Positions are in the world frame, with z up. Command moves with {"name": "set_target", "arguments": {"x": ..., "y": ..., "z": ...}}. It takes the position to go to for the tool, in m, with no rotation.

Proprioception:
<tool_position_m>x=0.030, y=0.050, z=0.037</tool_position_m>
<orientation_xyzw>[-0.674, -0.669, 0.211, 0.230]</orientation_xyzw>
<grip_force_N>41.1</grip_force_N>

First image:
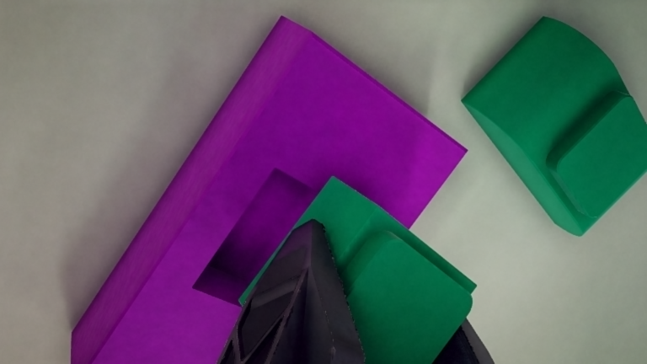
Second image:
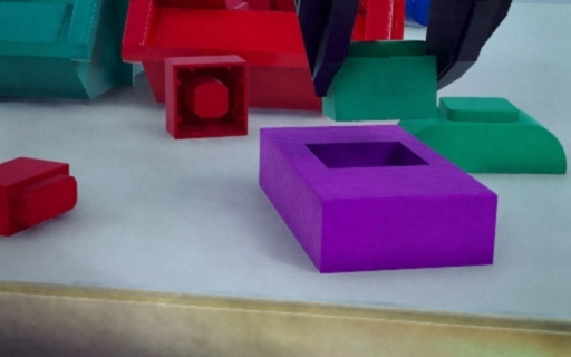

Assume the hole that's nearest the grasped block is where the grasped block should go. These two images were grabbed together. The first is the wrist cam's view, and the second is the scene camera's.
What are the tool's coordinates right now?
x=0.030, y=0.050, z=0.037
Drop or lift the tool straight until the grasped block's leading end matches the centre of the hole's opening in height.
{"name": "set_target", "arguments": {"x": 0.030, "y": 0.050, "z": 0.026}}
